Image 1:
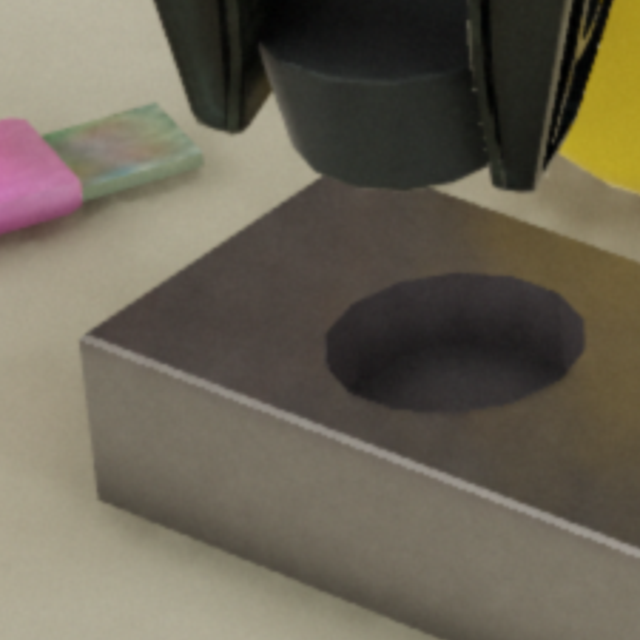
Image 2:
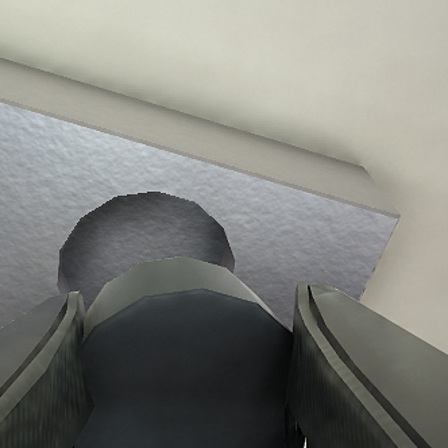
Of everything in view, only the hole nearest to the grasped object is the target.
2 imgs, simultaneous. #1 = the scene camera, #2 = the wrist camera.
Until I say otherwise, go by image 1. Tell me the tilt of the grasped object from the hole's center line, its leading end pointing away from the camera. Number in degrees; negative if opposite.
+1
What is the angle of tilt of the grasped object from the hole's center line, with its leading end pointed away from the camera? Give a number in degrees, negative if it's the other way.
+1
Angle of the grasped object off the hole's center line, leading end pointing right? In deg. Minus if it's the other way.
+1
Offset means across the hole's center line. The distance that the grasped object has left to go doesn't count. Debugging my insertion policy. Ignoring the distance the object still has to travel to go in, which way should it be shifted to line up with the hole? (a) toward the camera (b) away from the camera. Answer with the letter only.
b
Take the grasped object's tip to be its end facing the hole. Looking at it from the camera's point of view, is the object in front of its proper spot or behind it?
front
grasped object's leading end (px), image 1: (407, 136)
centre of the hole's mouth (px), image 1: (454, 341)
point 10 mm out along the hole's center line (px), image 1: (446, 238)
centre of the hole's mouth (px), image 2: (146, 273)
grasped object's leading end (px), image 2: (172, 335)
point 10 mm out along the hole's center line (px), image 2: (153, 314)
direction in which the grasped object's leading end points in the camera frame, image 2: [-0.04, -0.38, 0.92]
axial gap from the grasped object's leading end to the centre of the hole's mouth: 22.2 mm
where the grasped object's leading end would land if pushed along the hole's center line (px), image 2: (151, 238)
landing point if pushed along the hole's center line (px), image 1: (427, 370)
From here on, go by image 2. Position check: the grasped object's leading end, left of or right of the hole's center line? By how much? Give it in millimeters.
right, 1.5 mm
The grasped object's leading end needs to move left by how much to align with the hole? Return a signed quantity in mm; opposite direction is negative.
+1.5
